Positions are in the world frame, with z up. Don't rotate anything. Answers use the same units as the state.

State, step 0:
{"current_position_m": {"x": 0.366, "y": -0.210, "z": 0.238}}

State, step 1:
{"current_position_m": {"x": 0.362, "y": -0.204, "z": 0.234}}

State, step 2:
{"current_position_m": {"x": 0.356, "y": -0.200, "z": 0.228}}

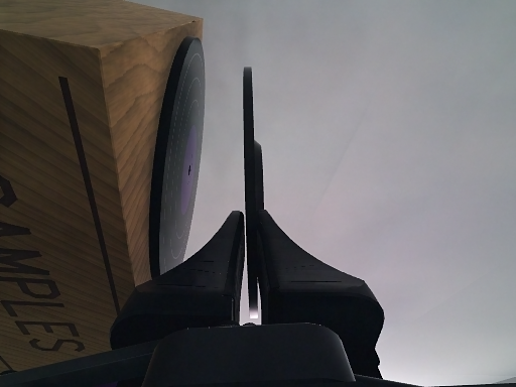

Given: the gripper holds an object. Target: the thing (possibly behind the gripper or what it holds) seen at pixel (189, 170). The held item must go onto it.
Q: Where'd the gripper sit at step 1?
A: {"x": 0.362, "y": -0.204, "z": 0.234}

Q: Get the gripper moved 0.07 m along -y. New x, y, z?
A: {"x": 0.356, "y": -0.270, "z": 0.228}
